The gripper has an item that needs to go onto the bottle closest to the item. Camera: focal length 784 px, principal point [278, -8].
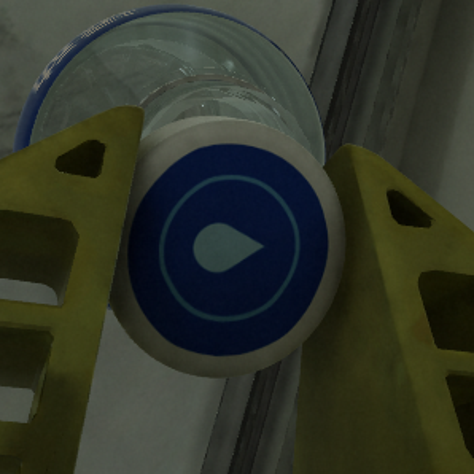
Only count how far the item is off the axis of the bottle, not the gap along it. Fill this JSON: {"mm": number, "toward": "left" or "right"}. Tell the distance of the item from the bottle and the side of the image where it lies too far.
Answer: {"mm": 3.2, "toward": "left"}
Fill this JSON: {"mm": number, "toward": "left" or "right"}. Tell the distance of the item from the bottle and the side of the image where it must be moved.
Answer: {"mm": 3.2, "toward": "right"}
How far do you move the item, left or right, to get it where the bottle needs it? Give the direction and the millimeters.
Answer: 3.2 mm right
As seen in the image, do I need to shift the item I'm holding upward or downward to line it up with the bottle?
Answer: upward
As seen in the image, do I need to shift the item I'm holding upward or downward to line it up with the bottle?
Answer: upward
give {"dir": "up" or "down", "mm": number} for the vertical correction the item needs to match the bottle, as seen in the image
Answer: {"dir": "up", "mm": 6.6}
